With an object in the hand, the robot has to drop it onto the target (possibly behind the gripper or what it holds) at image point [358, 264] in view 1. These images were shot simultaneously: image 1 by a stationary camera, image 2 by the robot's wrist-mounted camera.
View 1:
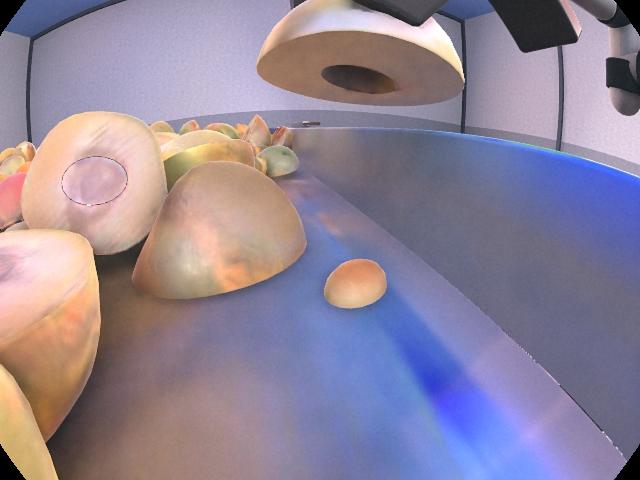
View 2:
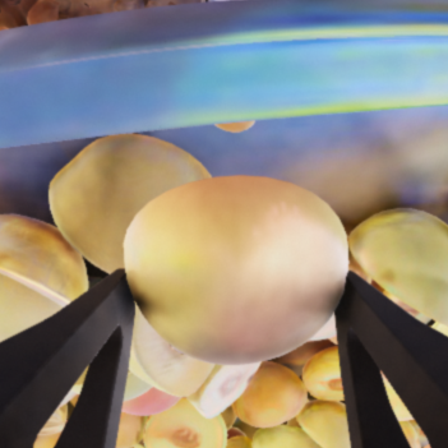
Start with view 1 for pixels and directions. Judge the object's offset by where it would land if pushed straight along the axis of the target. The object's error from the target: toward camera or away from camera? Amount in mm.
Away from camera, 5.0 mm.
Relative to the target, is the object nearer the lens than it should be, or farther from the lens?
Farther
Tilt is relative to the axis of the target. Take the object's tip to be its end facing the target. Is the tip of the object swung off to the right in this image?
No.
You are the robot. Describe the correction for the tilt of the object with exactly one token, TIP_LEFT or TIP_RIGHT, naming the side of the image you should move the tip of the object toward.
TIP_RIGHT
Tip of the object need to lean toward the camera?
No
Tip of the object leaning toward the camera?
Yes
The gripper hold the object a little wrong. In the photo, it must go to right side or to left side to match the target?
Right side
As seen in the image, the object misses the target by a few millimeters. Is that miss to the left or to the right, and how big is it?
To the left, 1.9 mm
